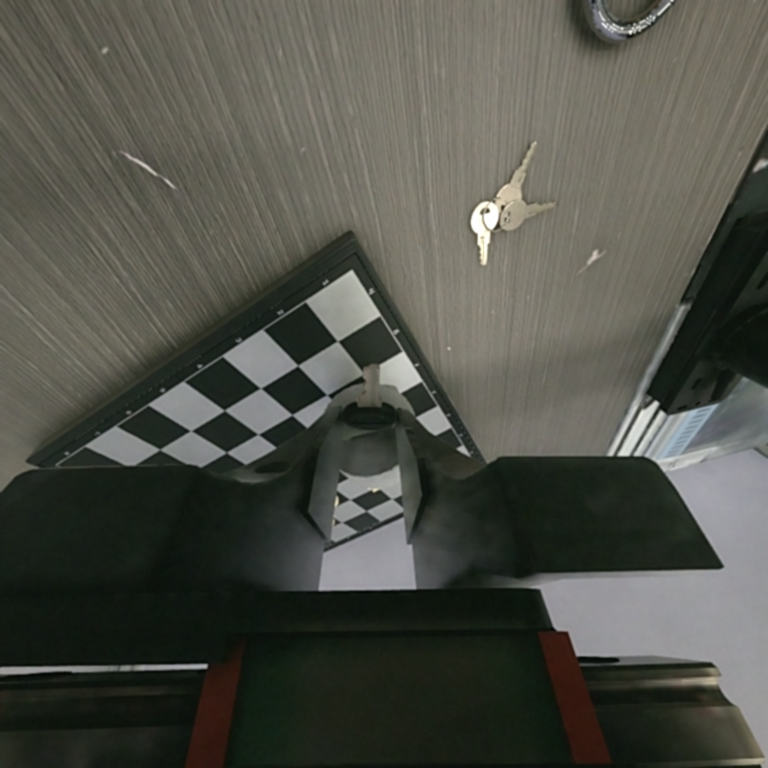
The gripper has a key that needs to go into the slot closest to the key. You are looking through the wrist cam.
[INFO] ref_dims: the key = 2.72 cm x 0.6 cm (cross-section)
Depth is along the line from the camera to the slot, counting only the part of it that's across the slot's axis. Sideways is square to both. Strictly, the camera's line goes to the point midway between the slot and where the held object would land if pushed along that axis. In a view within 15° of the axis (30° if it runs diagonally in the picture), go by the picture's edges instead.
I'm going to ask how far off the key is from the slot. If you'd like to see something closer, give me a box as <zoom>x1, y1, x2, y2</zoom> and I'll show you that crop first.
<zoom>310, 360, 440, 490</zoom>
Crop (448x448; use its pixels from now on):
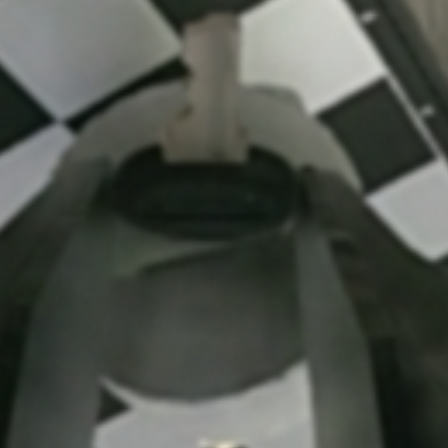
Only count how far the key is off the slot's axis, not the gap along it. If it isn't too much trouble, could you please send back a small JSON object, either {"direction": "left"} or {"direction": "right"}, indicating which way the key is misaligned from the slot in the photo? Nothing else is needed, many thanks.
{"direction": "right"}
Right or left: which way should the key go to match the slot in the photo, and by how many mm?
Left, 1.5 mm
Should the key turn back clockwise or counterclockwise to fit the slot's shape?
counterclockwise
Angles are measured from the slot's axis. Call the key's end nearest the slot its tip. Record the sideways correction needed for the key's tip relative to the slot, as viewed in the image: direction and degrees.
Right, 7°
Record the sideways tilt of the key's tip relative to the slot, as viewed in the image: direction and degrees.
Left, 7°
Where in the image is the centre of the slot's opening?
[196, 229]
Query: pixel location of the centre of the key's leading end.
[205, 224]
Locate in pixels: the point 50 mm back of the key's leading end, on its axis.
[205, 82]
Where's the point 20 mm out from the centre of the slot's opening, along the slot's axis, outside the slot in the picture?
[177, 185]
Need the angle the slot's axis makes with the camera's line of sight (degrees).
20 degrees
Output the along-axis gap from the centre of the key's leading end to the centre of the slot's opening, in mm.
1.7 mm
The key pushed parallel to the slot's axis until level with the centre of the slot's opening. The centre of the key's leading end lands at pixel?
[206, 227]
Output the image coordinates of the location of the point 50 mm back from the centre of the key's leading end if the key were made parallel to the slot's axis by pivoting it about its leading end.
[148, 84]
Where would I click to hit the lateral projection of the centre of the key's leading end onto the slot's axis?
[195, 226]
